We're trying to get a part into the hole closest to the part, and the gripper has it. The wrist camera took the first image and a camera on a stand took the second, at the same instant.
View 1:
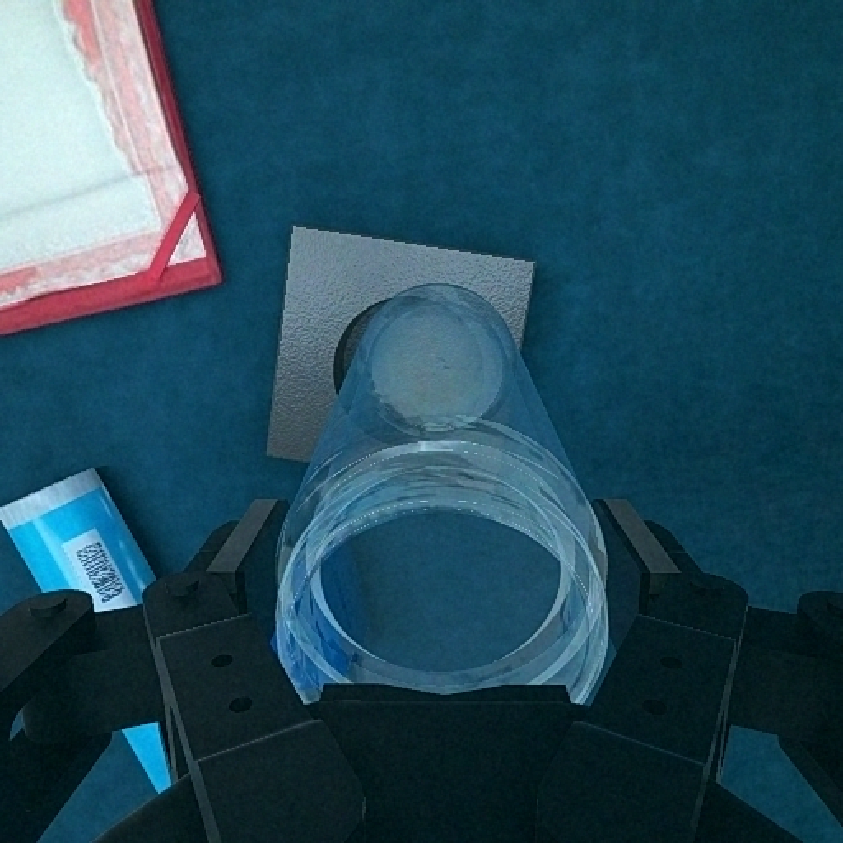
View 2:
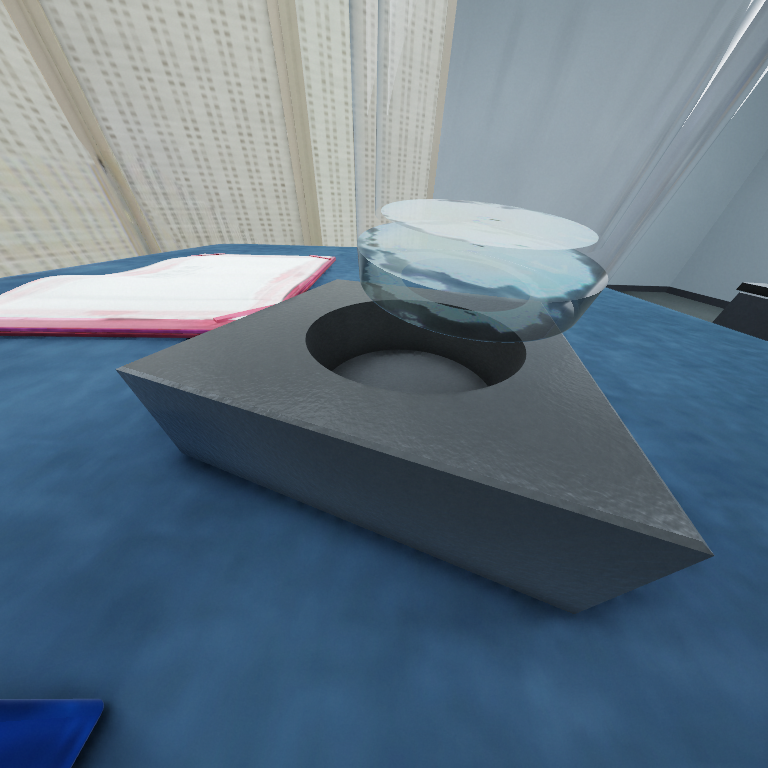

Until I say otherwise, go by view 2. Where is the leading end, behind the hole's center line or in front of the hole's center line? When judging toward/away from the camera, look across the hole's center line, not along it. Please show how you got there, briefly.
Leading end at (462, 282), hole at (412, 329)
Gap along the axis ≈ 14.3 mm
Pushed straight in, it lands at (453, 324)
Its miss has a component of 9.3 px away from the viewer
Scale that way ≈ 1.08 px/mm
Offset = 9.3 / 1.08 = 8.6 mm
Final answer: Behind

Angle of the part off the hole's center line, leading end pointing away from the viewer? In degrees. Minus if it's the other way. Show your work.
If it were straight, the part would be seen about 79° from end-on
It's seen about 70° from end-on
Its rear end leans 79 - 70 = 9° toward the viewer, so its leading end points away from the viewer
Final answer: +9

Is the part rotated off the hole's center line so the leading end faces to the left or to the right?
Left

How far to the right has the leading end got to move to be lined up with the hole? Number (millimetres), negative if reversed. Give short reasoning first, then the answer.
Leading end at (462, 282), hole at (412, 329)
Gap along the axis ≈ 14.3 mm
Pushed straight in, it lands at (453, 324)
Its miss has a component of 40.2 px to the right
Scale that way ≈ 2.91 px/mm
Offset = 40.2 / 2.91 = 13.8 mm
Final answer: -13.8
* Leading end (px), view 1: (436, 359)
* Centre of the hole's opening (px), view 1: (407, 373)
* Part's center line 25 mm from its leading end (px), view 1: (437, 375)
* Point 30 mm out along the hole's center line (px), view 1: (400, 381)
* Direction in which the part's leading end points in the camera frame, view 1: [0.01, -0.35, 0.94]
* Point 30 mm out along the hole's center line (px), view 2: (423, 221)
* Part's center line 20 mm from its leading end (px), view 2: (485, 204)
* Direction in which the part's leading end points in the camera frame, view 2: [-0.05, 0.69, 0.72]
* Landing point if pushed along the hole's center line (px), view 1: (438, 355)

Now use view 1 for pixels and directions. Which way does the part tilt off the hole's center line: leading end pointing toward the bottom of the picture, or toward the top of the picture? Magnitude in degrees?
10 degrees up

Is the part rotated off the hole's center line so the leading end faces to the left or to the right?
Left
